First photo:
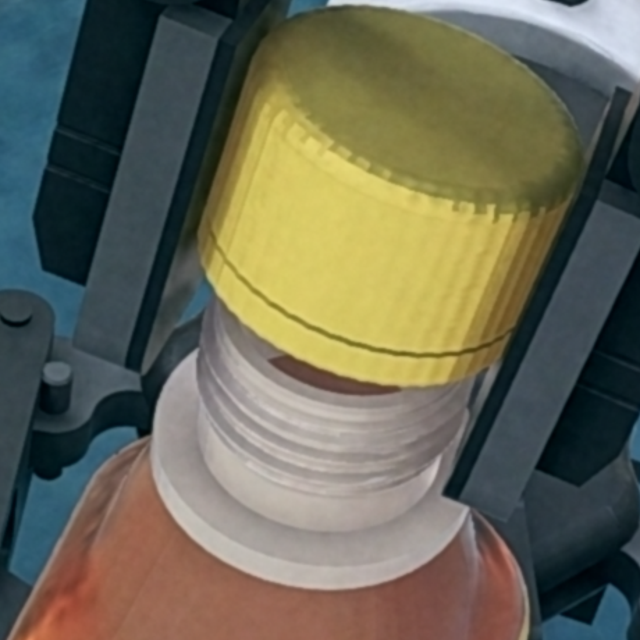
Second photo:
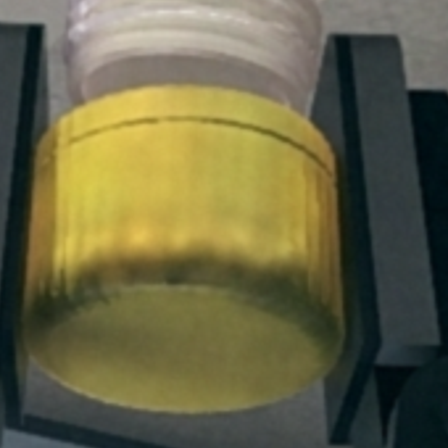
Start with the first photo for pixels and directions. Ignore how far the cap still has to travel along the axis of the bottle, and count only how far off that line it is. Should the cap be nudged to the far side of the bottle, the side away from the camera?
Yes
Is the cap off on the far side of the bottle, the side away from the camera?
No
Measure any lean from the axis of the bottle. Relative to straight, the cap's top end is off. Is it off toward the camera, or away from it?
away
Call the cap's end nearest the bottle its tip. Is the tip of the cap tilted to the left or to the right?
The tip is tilted to the left.
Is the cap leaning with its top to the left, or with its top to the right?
Top to the right
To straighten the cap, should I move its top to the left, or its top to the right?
Top to the left
